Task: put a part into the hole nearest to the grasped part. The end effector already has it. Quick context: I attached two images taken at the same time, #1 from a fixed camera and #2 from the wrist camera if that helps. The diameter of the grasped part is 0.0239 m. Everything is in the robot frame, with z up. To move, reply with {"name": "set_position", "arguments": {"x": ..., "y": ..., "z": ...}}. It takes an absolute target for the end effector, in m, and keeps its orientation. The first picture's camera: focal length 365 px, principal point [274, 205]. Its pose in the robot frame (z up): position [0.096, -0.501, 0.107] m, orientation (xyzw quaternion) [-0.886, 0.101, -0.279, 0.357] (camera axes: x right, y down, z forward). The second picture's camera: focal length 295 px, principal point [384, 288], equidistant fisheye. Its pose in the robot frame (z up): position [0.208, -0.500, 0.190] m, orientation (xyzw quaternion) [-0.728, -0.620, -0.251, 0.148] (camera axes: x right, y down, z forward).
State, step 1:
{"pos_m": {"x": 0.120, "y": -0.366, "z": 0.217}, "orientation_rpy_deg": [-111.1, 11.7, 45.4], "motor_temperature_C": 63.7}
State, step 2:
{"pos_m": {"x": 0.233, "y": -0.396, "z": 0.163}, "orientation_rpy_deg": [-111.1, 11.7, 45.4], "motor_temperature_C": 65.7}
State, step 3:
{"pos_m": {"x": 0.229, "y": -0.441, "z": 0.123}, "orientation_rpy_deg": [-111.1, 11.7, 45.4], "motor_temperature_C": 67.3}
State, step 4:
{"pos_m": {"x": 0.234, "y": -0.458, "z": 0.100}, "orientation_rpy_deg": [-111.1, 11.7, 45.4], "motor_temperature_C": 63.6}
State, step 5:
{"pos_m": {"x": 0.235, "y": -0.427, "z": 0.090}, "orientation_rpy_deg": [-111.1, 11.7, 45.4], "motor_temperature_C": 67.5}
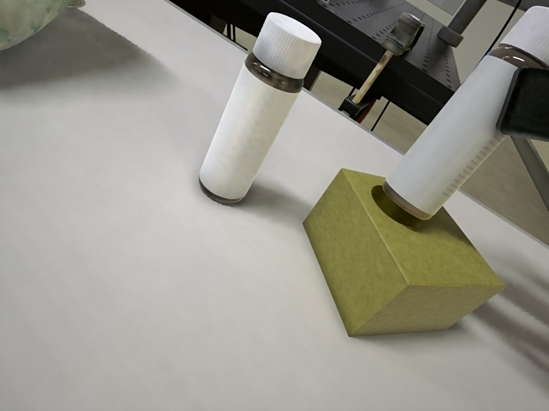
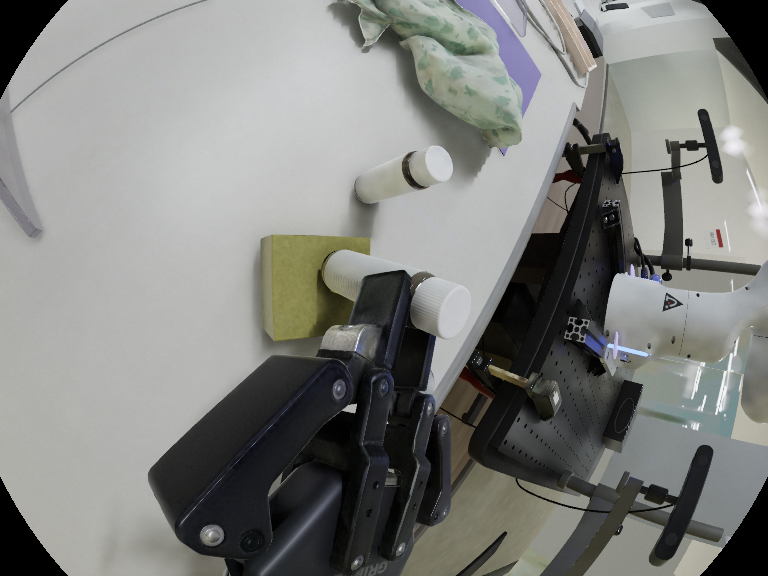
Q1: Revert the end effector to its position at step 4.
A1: {"name": "set_position", "arguments": {"x": 0.234, "y": -0.458, "z": 0.100}}
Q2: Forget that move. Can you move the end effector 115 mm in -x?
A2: {"name": "set_position", "arguments": {"x": 0.120, "y": -0.427, "z": 0.090}}
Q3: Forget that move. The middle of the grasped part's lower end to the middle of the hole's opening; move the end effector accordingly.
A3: {"name": "set_position", "arguments": {"x": 0.237, "y": -0.424, "z": 0.086}}
